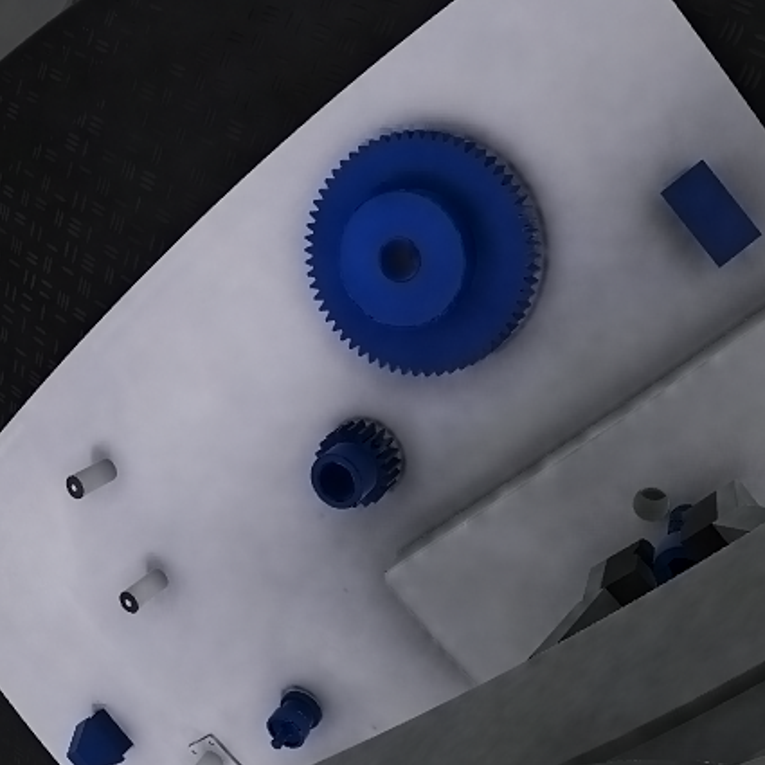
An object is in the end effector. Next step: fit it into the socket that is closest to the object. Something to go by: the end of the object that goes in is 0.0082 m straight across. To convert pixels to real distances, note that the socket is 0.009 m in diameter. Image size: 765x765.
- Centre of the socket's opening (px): [651, 504]
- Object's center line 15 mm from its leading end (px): [683, 545]
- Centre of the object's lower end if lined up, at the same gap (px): [650, 508]
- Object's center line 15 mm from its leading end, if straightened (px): [684, 544]
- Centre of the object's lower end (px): [686, 518]
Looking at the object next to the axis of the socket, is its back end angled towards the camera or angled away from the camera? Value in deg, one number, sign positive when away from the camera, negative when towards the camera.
1
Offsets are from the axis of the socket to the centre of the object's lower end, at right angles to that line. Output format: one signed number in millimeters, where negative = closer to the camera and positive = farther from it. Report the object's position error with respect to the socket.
1.6
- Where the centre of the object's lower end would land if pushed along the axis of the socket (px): [686, 514]
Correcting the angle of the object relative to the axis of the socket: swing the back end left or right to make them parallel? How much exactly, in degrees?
1 deg right
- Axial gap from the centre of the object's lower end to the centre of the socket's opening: 2.5 mm
